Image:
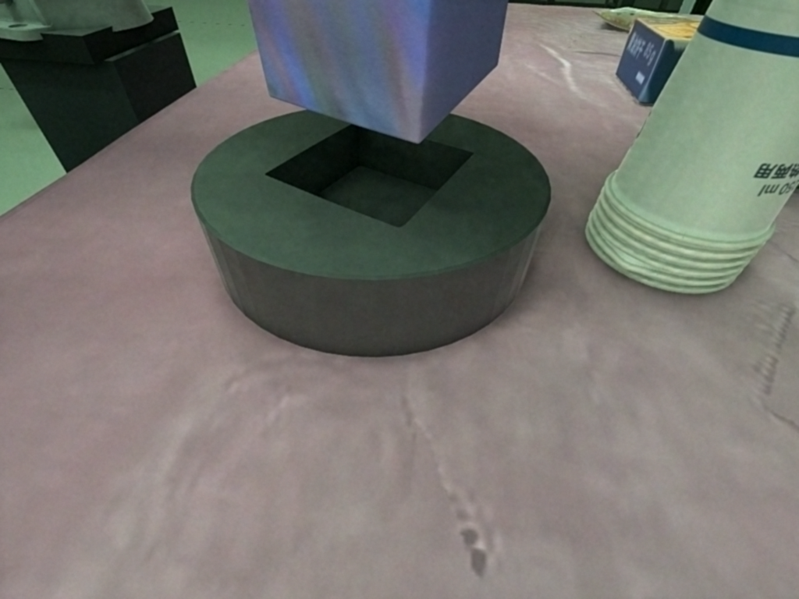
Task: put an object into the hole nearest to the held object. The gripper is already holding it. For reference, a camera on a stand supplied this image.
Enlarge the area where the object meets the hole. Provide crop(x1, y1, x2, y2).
crop(170, 0, 590, 420)
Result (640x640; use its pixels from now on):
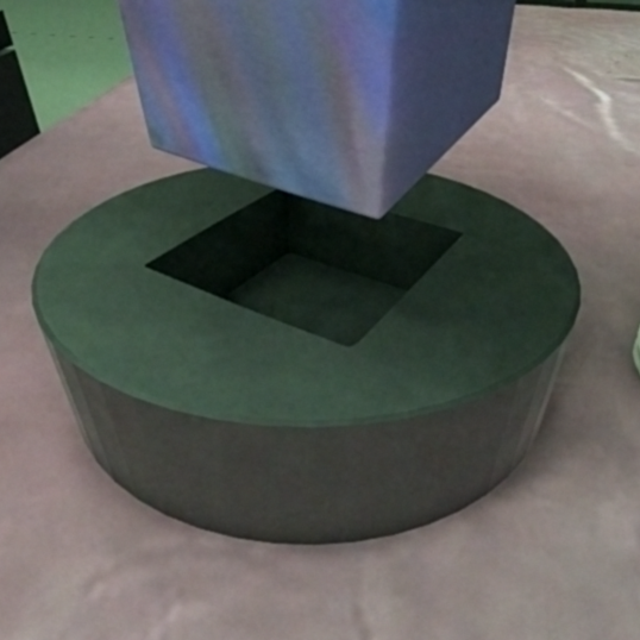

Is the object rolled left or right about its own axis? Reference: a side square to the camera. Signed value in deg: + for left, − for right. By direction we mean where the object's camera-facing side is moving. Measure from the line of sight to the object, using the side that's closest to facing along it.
33

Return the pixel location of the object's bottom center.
(332,125)

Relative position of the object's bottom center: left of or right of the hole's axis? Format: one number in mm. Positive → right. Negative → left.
5.8

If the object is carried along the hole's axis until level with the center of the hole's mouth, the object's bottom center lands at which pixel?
(331,250)

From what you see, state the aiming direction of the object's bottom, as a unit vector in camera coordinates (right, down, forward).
[0.02, 0.63, 0.77]

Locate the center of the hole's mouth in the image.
(312,249)

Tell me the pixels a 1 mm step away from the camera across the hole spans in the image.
1.5

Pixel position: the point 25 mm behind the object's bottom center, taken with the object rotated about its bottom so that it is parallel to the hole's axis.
(333,7)

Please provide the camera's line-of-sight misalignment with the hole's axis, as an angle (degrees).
64°

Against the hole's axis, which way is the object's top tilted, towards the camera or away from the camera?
Towards

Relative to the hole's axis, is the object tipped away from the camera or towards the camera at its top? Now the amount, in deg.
Towards, 6°

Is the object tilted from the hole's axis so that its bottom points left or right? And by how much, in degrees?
Right, 3°

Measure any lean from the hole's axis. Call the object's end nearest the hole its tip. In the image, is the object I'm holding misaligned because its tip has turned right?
Yes

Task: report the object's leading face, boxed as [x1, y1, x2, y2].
[139, 60, 508, 222]

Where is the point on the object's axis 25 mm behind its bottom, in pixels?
(328,10)

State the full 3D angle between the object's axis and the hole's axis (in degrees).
6°
